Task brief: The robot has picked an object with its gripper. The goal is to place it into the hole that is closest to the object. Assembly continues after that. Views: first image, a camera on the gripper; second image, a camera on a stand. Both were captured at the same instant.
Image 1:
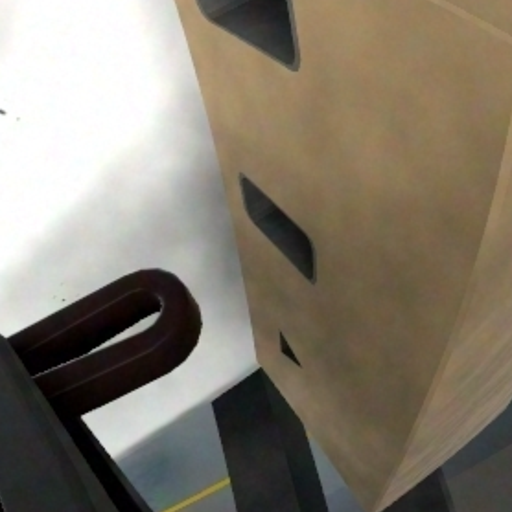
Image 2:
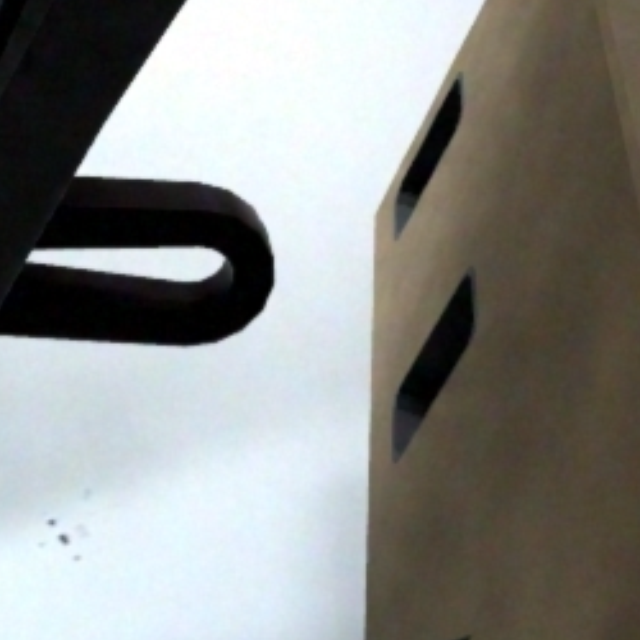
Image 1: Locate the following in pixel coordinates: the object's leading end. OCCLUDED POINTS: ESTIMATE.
x=193, y=297
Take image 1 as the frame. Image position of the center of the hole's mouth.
x=277, y=227
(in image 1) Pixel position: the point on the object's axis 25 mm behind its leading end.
x=52, y=370
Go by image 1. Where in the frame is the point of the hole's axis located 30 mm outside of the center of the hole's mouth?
x=120, y=325
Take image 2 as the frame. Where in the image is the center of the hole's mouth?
x=432, y=366
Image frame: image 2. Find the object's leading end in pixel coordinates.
x=271, y=269
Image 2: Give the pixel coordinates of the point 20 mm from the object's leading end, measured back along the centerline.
x=77, y=258
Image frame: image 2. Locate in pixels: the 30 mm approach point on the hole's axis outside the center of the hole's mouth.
x=150, y=277
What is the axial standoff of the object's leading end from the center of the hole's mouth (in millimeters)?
18.6 mm
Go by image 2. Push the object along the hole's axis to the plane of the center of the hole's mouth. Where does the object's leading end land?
x=449, y=324
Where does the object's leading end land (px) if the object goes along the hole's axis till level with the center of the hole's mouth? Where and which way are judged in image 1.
x=291, y=234
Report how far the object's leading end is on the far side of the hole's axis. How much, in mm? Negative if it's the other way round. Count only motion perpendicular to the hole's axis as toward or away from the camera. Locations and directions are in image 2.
-0.6
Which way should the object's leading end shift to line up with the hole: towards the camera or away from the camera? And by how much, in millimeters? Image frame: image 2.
away, 0.6 mm
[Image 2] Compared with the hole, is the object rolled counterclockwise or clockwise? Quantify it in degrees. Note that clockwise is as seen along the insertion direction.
counterclockwise, 7.3°
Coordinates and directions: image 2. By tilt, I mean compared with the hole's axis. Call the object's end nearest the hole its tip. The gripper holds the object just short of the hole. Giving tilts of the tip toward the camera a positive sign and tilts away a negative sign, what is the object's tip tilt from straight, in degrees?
-1.6°
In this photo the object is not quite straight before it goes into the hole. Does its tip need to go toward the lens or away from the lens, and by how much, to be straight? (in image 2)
Toward the lens, 1.6°
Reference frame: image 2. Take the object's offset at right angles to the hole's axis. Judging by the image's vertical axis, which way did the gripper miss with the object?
Up
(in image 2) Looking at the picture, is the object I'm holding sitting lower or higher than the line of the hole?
higher
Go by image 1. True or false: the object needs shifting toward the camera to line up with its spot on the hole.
False
